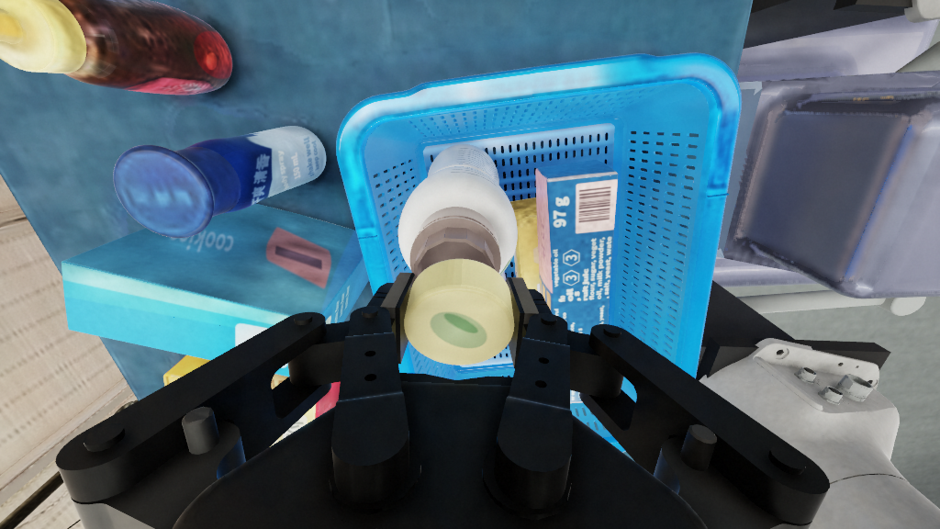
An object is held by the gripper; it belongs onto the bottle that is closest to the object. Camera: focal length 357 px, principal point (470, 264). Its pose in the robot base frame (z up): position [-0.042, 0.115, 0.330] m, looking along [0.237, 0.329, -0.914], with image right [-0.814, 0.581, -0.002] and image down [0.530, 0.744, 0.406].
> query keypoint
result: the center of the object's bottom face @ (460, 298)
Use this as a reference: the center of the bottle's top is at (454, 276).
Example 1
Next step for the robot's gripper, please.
Tilt the object's rear end 11 degrees towards the camera, pivoting on its leading end. Shift the object 3.2 mm left and 5.2 mm towards the camera. Then slide it straight on.
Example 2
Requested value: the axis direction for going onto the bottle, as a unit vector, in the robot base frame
[0.00, 0.00, -1.00]
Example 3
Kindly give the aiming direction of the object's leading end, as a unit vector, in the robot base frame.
[-0.12, -0.15, -0.98]
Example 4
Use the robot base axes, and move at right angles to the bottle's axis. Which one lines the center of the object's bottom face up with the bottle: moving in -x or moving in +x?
-x
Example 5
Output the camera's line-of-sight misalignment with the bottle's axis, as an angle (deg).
26 degrees
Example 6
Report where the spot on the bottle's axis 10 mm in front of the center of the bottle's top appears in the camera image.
(453, 287)
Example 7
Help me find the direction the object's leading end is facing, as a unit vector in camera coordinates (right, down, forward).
[0.01, -0.58, 0.82]
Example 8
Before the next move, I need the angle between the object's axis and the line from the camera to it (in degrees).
41 degrees
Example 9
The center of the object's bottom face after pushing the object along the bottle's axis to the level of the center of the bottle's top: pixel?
(461, 287)
